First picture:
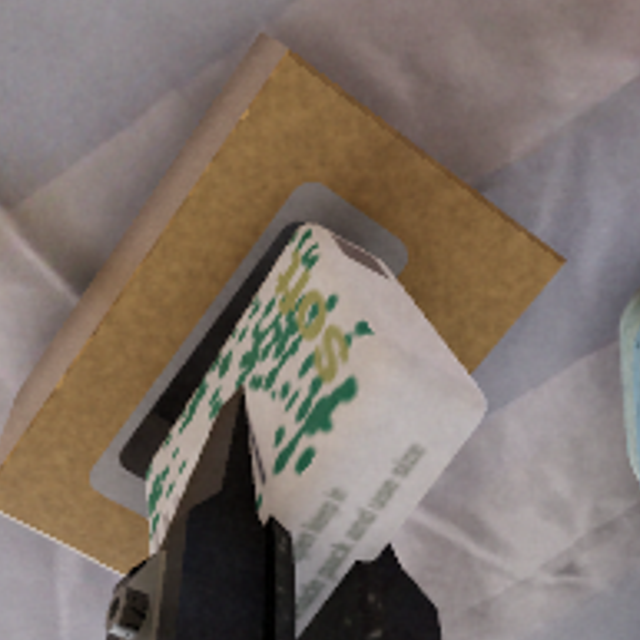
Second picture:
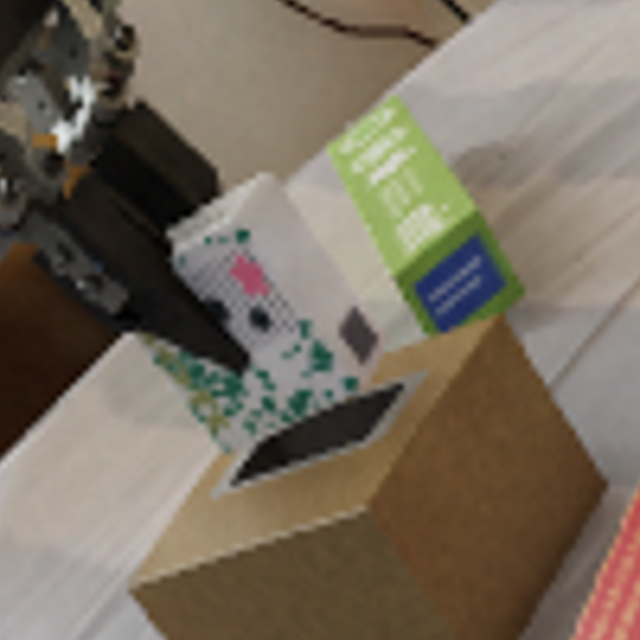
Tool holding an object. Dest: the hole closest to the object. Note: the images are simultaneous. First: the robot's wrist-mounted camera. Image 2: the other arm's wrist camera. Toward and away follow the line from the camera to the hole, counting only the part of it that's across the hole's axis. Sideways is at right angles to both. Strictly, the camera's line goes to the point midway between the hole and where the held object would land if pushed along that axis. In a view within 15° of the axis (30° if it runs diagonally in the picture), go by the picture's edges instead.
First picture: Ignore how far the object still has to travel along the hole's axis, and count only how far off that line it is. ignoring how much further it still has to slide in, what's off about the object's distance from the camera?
it's too close
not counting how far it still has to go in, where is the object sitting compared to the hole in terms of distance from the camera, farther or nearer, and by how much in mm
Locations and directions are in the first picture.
nearer, 3 mm
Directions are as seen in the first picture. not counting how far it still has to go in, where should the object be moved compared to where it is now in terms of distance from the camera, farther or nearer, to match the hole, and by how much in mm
farther, 3 mm
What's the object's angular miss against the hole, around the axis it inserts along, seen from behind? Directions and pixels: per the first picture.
5 degrees counterclockwise
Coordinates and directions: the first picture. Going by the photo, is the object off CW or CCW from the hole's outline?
It's off 5° CCW.
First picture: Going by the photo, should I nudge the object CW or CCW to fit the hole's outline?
Nudge it 5° CW.
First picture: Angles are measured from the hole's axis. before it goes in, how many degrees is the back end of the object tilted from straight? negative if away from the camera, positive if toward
-5°
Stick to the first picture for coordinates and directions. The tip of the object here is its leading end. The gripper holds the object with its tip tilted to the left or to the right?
The tip is tilted to the left.
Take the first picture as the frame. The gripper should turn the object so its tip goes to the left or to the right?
So the tip goes to the right.
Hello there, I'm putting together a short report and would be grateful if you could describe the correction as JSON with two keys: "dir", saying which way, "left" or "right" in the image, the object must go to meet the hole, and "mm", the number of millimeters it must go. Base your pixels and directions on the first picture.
{"dir": "left", "mm": 3}
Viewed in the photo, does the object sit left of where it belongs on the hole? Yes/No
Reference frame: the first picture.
No
